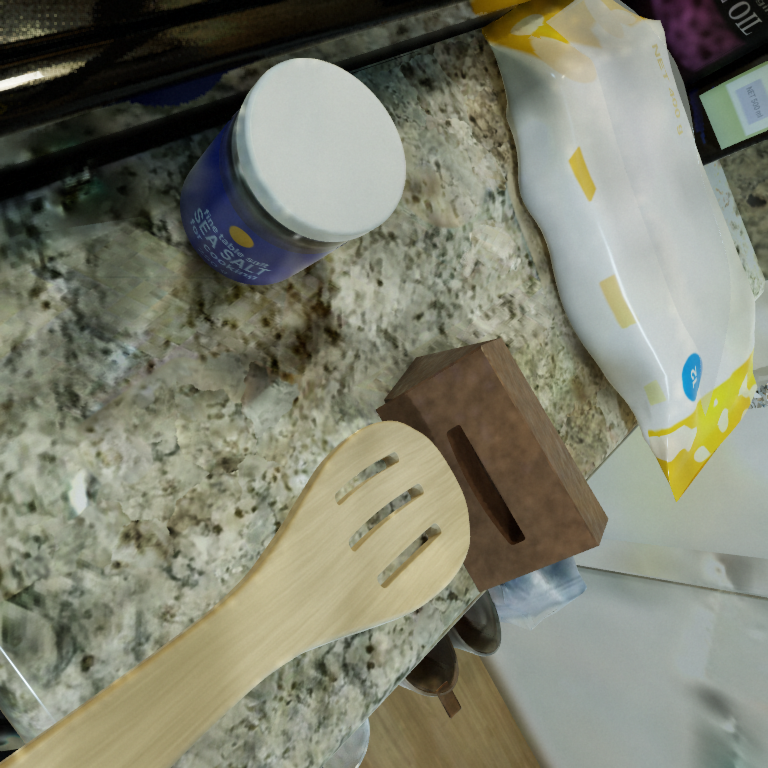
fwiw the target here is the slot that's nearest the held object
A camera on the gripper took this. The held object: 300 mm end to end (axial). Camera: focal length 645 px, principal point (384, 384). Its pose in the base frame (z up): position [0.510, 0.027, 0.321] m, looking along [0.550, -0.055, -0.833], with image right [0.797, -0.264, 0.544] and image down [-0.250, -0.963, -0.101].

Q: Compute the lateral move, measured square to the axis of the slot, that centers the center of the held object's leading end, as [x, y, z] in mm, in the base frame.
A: [0.4, -16.6, 0.8]
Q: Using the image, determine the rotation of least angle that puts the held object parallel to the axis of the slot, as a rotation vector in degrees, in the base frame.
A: [-1, 3, -2]
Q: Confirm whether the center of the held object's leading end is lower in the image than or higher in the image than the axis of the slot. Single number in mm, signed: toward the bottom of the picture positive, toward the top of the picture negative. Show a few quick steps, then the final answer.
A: Leading end at (445, 470), slot at (482, 486)
Gap along the axis ≈ 31.0 mm
Pushed straight in, it lands at (470, 449)
Its miss has a component of 34.9 px toward the top of the picture
Scale that way ≈ 2.24 px/mm
Offset = 34.9 / 2.24 = 15.6 mm
So: -15.6
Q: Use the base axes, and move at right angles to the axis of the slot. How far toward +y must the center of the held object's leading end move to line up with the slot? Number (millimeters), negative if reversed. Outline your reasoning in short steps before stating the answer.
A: Move to the right ≈ 5.7 mm, along [0.46, -0.29, 0.84]
Move toward the bottom of the picture ≈ 15.6 mm, along [-0.14, -0.96, -0.26]
y: 5.7 × -0.29 + 15.6 × -0.96 = -16.6 mm
So: -16.6
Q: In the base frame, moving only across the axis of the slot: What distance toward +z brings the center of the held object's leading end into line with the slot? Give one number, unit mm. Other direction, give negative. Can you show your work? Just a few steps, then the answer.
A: Move to the right ≈ 5.7 mm, along [0.46, -0.29, 0.84]
Move toward the bottom of the picture ≈ 15.6 mm, along [-0.14, -0.96, -0.26]
z: 5.7 × 0.84 + 15.6 × -0.26 = 0.7 mm
So: 0.7
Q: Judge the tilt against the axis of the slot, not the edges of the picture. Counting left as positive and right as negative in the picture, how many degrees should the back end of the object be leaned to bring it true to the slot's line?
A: -2°
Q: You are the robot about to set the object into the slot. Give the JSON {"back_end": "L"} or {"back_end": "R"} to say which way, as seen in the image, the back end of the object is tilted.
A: {"back_end": "L"}
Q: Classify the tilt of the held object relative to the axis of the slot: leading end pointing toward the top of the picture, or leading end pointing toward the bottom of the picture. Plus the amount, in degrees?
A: Up, 3°
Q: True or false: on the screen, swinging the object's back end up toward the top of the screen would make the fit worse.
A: False
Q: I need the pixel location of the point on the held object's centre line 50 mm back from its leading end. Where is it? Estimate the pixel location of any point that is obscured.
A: (385, 522)
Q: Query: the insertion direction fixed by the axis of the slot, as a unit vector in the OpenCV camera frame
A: [0.43, -0.17, 0.89]
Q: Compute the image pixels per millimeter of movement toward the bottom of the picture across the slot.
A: 2.2
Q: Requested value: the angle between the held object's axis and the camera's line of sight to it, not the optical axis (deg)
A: 30°
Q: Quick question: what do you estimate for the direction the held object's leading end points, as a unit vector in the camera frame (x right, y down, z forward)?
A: [0.46, -0.21, 0.86]
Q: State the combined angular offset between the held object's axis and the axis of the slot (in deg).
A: 3°
